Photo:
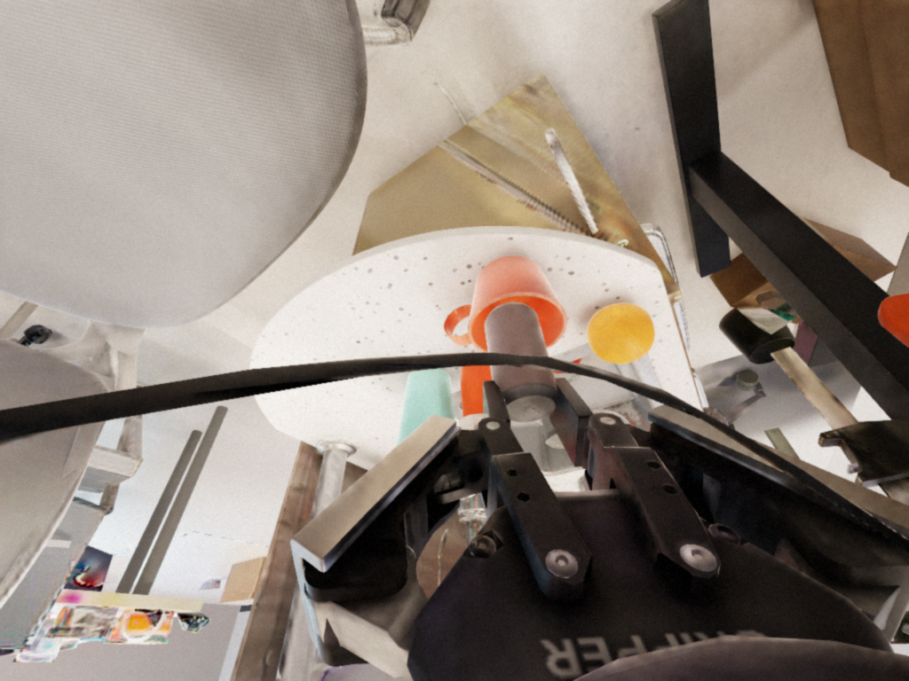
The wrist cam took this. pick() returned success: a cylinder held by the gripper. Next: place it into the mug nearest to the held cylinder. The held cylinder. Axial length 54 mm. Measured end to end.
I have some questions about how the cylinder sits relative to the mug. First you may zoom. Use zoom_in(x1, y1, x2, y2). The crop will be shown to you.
zoom_in(360, 130, 670, 440)
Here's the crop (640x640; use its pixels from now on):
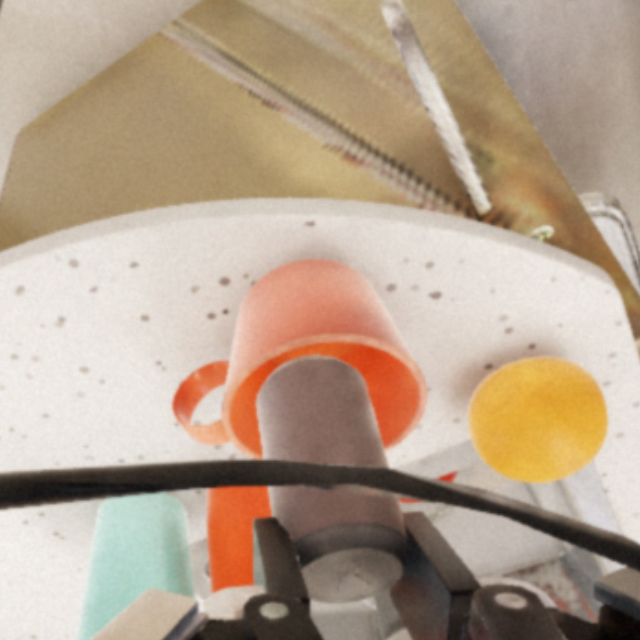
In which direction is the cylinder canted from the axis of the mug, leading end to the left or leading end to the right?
left
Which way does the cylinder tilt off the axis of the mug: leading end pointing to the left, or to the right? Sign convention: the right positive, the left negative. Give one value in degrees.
-2
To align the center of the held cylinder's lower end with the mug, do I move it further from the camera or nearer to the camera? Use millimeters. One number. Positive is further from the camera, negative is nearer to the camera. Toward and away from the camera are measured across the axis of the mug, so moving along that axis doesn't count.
24.2
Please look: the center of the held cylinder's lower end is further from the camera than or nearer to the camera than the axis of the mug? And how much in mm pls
24.2 mm nearer
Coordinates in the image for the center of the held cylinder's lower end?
(308, 387)
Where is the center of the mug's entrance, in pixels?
(323, 410)
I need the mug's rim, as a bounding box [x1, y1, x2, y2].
[229, 341, 419, 467]
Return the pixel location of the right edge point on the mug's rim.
(420, 395)
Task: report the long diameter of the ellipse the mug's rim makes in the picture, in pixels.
191
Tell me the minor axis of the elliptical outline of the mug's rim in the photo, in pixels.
124
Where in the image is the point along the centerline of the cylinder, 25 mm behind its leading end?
(325, 465)
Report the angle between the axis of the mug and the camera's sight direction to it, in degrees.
49
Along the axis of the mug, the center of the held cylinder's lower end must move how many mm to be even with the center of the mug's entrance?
12.8 mm
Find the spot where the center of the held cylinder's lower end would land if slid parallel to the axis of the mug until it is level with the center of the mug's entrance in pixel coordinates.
(303, 352)
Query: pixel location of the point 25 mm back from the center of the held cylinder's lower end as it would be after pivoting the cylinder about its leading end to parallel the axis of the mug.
(321, 466)
